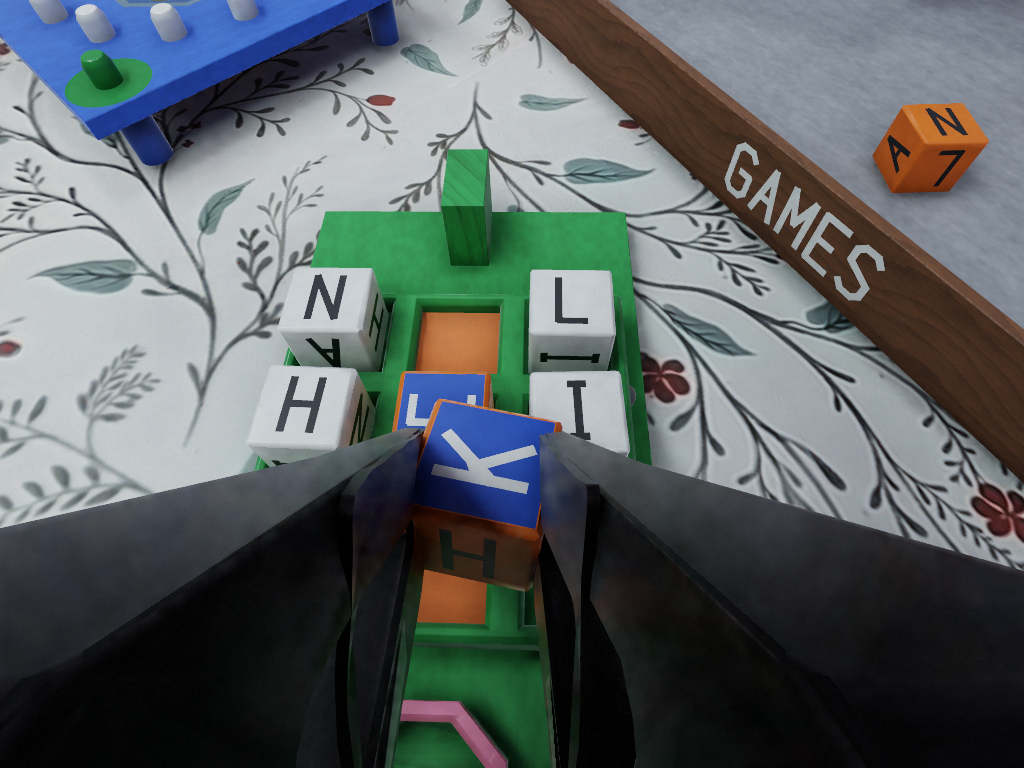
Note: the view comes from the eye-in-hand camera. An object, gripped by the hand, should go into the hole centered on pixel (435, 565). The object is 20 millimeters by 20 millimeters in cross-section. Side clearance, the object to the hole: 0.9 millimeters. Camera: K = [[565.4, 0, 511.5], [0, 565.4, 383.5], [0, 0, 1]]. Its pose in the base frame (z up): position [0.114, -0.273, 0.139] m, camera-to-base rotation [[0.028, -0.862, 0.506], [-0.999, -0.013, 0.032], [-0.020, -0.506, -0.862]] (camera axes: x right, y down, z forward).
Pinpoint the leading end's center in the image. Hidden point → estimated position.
(483, 524)
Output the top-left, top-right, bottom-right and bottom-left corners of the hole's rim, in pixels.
(387, 509), (493, 511), (488, 627), (370, 624)
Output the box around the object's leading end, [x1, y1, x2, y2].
[407, 463, 550, 595]
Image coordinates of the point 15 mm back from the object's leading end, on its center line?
(484, 478)
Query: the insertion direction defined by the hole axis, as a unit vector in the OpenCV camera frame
[0.02, 0.51, 0.86]
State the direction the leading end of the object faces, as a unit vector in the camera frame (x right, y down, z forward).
[-0.05, 0.65, 0.76]
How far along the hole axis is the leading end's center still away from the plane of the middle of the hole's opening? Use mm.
26.4 mm
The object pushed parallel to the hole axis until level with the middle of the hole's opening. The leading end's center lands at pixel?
(491, 561)
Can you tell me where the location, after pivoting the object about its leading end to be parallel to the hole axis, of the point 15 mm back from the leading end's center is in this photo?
(476, 494)
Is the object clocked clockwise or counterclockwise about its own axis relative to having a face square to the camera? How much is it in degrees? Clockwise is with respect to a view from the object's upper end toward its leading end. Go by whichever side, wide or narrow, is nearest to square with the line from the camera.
clockwise, 12°
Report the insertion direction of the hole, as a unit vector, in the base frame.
[0.00, 0.00, -1.00]
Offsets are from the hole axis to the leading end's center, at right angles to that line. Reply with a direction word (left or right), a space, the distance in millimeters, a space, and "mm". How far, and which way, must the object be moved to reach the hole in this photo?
left 11.6 mm
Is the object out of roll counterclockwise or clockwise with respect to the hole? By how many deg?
clockwise, 10°
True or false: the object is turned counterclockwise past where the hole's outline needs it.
False
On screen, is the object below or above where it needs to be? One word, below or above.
above
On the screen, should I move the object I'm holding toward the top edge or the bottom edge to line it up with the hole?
bottom
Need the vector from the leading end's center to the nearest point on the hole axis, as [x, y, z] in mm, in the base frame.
[-1.1, 11.6, 0.0]
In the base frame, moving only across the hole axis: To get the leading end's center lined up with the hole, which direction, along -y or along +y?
+y
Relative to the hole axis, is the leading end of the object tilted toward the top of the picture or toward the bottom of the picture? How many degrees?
down, 10°
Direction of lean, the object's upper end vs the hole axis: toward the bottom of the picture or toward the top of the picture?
up
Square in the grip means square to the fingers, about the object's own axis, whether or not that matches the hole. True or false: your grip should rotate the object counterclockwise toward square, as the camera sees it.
True
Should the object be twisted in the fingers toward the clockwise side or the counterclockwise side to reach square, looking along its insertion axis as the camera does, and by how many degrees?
the counterclockwise side, 12 degrees
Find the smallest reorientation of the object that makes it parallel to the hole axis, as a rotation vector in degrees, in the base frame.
[-4, -10, 0]
